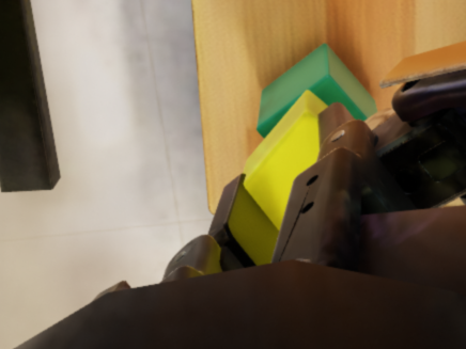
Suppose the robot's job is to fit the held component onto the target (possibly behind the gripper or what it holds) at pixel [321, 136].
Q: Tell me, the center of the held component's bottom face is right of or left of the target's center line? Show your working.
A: Leading end at x=312, y=154, target at x=321, y=136
Gap along the axis ≈ 4.4 mm
Pushed straight on, it lands at x=312, y=147
Its miss has a component of 9.0 px left
Scale that way ≈ 3.22 px/mm
Offset = 9.0 / 3.22 = 2.8 mm
So: left

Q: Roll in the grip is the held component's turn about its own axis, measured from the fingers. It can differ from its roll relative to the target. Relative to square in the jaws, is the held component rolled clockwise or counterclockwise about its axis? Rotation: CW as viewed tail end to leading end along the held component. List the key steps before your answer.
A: Across its leading end, its midline runs from x=276, y=124 to x=349, y=185
Square in the fingers, that would run from x=283, y=117 to x=342, y=192
So it's rolled about 12° counterclockwise
So: counterclockwise

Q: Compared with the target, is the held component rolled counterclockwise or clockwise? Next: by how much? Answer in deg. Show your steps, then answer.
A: Across its leading end, its midline runs from x=276, y=124 to x=349, y=185
Matched to the target, that would run from x=282, y=117 to x=342, y=191
So it's rolled about 11° counterclockwise
So: counterclockwise, 11°

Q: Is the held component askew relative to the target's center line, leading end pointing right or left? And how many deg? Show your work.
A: Leading end at x=312, y=154
10 mm back along its center line: x=312, y=165
If it were straight, that would be at x=313, y=172
The difference has a component of 0.4 px left
At about 3.45 px/mm, that's 0.4 / 3.45 = 0.1 mm
Its tail end leans asin(0.1 / 10) = 1° that way, so its leading end points right
So: right, 1°

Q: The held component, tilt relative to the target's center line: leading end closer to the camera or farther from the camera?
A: farther

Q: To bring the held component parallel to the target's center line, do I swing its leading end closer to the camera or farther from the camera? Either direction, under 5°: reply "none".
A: closer

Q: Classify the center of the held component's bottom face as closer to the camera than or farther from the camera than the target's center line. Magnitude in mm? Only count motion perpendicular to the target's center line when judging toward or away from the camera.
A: farther, 3.8 mm

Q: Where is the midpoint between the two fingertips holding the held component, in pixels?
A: x=301, y=167

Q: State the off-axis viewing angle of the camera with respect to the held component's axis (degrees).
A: 17°
